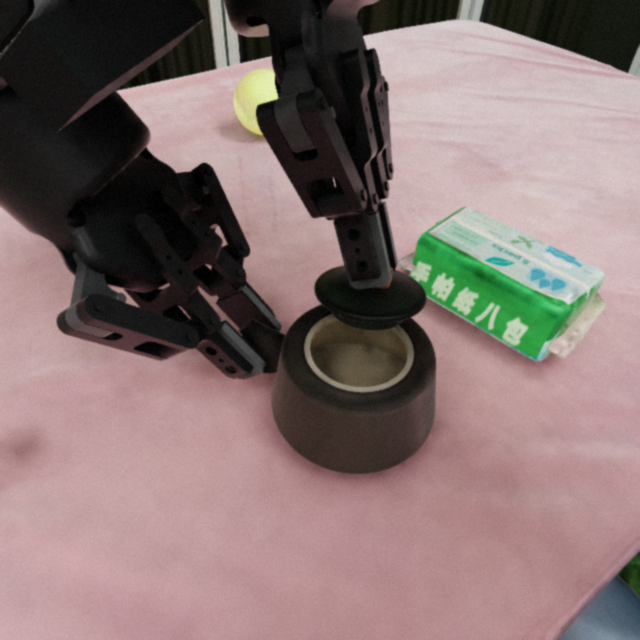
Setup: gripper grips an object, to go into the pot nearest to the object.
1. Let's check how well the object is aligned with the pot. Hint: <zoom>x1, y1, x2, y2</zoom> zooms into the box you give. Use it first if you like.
<zoom>260, 220, 460, 420</zoom>
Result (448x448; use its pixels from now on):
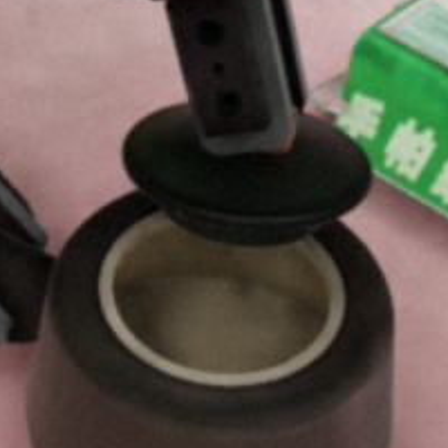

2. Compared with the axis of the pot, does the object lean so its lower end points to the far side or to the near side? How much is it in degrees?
near side, 13°

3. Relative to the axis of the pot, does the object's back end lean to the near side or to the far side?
far side

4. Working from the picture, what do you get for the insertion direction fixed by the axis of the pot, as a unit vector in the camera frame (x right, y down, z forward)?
[-0.02, 0.71, 0.71]

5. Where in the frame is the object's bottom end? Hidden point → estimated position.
(241, 200)

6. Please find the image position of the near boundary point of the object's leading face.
(236, 246)

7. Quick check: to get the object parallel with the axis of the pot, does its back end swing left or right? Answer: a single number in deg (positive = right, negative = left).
-1

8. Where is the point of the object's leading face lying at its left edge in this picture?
(157, 190)

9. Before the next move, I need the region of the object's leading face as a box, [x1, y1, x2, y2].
[156, 159, 325, 247]

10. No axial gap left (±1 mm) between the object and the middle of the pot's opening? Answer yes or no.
no

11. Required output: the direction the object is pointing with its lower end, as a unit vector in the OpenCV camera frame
[-0.06, 0.84, 0.54]

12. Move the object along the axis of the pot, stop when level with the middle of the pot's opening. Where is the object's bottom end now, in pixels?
(236, 239)

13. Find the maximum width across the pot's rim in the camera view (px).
220 px

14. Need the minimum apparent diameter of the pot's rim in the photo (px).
163 px

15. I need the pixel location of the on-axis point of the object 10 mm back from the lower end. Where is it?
(245, 165)

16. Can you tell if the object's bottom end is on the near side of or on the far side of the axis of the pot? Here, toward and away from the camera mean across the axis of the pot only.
far side

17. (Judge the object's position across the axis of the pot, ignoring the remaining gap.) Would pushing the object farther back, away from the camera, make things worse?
Yes

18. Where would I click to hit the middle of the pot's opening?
(221, 286)

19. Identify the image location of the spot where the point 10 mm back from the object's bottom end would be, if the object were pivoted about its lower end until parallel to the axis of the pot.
(244, 170)

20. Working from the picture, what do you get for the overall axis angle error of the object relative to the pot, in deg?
13°
